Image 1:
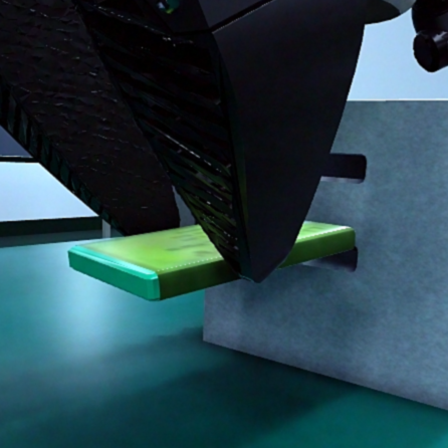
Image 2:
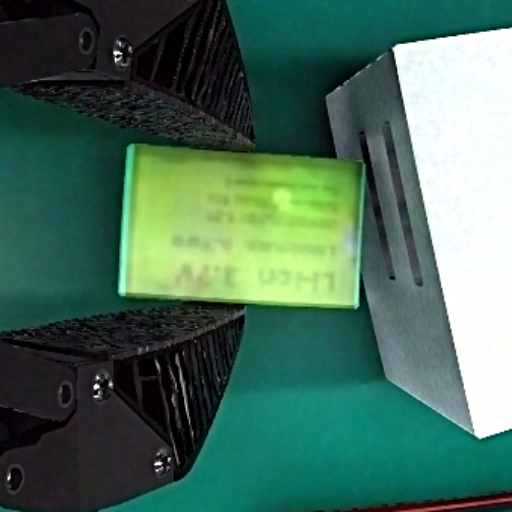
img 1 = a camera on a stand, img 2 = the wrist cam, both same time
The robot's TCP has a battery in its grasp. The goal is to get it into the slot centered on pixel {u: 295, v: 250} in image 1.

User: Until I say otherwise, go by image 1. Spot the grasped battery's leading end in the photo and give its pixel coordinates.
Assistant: (304, 229)
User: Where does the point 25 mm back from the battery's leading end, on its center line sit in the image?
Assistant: (229, 245)
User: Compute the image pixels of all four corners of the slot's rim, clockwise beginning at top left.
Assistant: (241, 229), (358, 245), (356, 273), (240, 253)
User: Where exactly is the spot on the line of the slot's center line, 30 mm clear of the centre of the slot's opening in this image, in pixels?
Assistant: (234, 265)
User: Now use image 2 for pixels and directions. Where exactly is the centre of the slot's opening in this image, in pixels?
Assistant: (376, 206)
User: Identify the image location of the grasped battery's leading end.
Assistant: (361, 235)
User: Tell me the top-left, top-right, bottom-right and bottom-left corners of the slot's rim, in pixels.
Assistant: (357, 133), (364, 130), (396, 280), (388, 278)
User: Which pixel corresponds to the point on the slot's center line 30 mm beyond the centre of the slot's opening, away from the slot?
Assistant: (256, 232)
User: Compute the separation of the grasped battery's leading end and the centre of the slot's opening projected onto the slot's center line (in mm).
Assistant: 7 mm
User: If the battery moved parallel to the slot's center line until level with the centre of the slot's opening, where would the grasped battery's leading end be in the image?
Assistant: (388, 229)
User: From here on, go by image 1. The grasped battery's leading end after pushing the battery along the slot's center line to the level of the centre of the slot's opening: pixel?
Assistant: (315, 227)
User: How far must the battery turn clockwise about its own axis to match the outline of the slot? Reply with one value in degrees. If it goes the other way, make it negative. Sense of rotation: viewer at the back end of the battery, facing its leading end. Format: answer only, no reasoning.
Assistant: 2
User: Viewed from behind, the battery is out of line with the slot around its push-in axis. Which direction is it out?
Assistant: Counterclockwise
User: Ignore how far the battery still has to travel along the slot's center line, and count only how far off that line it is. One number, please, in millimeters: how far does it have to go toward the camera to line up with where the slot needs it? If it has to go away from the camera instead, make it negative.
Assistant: -8 mm
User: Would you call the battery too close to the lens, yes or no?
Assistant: Yes
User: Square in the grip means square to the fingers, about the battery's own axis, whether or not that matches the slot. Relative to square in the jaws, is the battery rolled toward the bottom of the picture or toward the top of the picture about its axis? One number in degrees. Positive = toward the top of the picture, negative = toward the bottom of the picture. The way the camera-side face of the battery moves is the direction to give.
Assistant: 1
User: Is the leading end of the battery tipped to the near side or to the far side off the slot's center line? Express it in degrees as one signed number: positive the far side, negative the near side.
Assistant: -17
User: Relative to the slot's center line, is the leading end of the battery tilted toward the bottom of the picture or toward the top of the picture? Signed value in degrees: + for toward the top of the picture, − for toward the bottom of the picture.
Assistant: 0
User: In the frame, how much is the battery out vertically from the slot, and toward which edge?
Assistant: 5 mm, toward the top edge
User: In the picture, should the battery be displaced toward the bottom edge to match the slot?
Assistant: Yes
